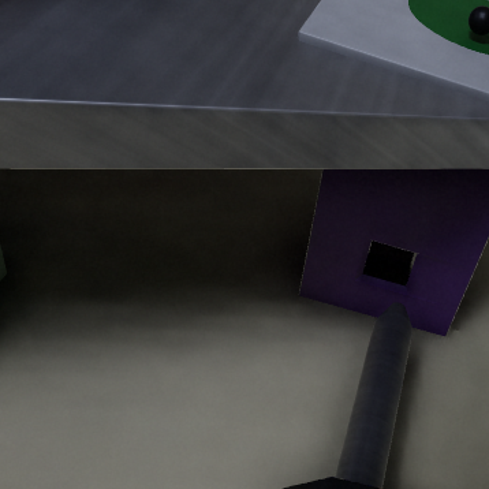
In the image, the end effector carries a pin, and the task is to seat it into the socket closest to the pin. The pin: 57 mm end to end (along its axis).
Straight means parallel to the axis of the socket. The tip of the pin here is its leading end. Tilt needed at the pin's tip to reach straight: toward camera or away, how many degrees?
Away, 2°
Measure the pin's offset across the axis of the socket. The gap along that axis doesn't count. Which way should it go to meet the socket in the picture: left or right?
Left
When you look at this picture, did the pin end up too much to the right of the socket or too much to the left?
right
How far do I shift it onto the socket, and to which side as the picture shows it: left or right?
2.5 mm to the left
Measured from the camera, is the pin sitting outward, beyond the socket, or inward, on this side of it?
Outward
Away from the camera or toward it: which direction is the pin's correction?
Toward the camera.
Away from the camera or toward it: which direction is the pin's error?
Away from the camera.
